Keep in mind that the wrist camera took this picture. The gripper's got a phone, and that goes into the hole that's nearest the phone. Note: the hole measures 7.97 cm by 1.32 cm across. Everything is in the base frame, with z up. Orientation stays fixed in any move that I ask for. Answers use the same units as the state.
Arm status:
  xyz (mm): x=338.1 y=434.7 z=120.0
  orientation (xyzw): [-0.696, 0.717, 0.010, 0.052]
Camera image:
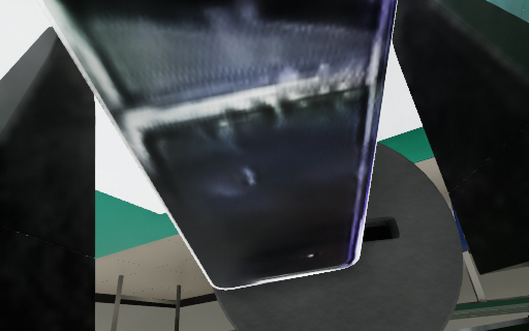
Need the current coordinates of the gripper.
x=338.1 y=434.7 z=120.0
